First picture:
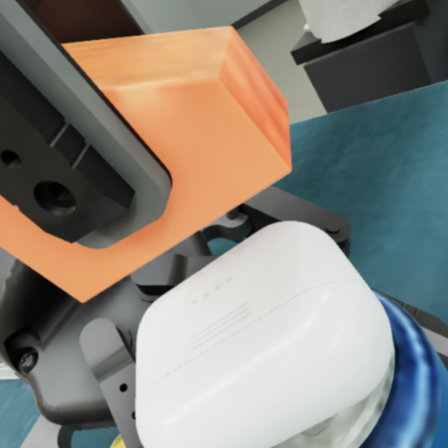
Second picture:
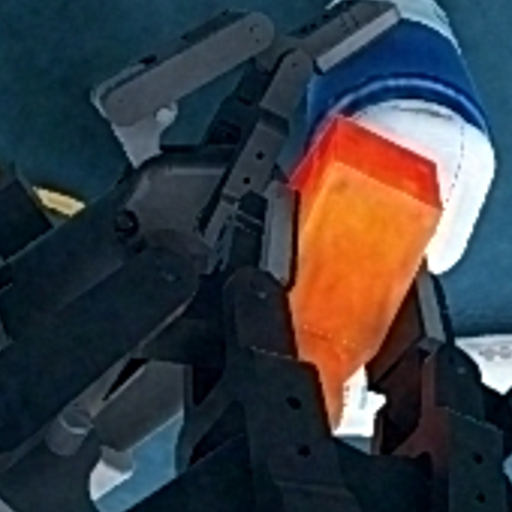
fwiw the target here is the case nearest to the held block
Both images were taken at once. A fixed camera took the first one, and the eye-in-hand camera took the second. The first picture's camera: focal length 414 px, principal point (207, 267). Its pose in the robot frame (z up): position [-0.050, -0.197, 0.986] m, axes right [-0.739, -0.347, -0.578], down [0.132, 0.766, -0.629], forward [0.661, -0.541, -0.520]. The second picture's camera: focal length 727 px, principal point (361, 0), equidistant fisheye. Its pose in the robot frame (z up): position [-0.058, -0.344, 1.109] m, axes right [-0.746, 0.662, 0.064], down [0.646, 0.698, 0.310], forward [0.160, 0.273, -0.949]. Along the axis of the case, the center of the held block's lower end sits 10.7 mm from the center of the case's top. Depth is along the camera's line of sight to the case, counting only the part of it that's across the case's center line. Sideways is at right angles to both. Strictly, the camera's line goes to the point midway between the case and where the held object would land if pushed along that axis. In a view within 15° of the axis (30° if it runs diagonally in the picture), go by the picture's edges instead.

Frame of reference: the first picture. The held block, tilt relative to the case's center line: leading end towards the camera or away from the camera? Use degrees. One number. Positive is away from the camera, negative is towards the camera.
-3

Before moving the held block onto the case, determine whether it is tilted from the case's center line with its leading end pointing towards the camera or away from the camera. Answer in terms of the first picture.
Towards

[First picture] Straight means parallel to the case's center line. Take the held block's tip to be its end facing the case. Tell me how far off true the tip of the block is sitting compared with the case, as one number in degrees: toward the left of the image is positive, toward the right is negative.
-5°

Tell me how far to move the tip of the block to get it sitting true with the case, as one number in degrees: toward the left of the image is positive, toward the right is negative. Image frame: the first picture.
5°

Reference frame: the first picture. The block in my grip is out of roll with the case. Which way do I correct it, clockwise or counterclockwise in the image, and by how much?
Counterclockwise, by 17°.

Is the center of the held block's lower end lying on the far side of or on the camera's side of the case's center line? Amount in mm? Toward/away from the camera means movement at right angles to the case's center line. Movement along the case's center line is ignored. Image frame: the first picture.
24.0 mm to the far side

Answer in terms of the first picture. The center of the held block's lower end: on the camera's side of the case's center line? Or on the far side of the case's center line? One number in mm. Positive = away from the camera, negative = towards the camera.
24.0
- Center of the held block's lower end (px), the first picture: (179, 209)
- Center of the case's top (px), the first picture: (215, 309)
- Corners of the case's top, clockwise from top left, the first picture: (137, 308), (280, 211), (341, 310), (135, 430)
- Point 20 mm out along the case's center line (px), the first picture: (150, 243)
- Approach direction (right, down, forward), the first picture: [0.58, 0.63, 0.52]
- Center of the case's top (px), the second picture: (411, 216)
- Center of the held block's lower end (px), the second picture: (327, 218)
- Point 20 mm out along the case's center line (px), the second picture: (420, 258)
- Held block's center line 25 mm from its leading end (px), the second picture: (324, 283)
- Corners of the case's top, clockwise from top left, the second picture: (372, 145), (488, 165), (445, 276), (337, 261)
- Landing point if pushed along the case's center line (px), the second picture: (326, 196)
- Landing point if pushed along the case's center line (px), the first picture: (206, 239)
